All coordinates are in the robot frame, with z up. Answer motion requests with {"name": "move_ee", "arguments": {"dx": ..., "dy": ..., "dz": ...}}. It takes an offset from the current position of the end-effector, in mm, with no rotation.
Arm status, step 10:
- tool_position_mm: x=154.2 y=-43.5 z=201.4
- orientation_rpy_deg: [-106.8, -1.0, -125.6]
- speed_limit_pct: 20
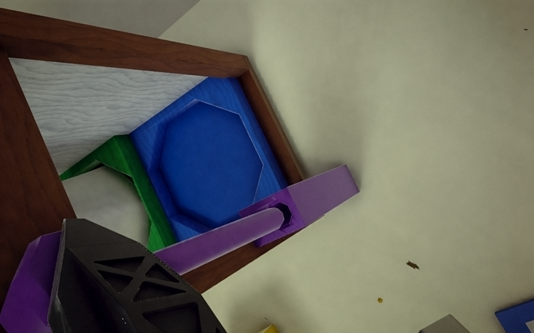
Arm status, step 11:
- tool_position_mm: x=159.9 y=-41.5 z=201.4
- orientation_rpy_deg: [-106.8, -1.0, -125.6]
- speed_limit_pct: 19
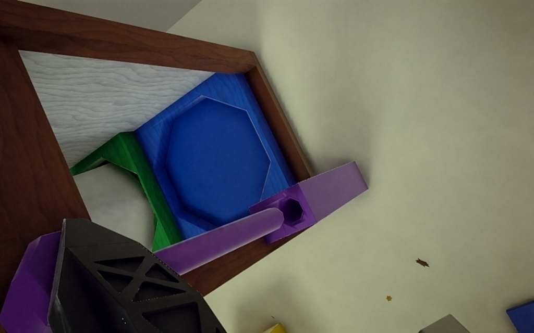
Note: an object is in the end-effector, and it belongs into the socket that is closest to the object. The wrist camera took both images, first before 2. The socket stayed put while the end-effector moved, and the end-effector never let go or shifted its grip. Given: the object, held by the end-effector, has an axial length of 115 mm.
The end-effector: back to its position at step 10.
{"name": "move_ee", "arguments": {"dx": -5.7, "dy": -2.0, "dz": 0.0}}
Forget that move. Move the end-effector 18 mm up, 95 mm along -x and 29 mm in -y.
{"name": "move_ee", "arguments": {"dx": -95.0, "dy": -29.0, "dz": 18.0}}
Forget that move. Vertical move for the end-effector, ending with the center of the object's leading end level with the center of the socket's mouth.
{"name": "move_ee", "arguments": {"dx": 0.0, "dy": 0.0, "dz": -14.3}}
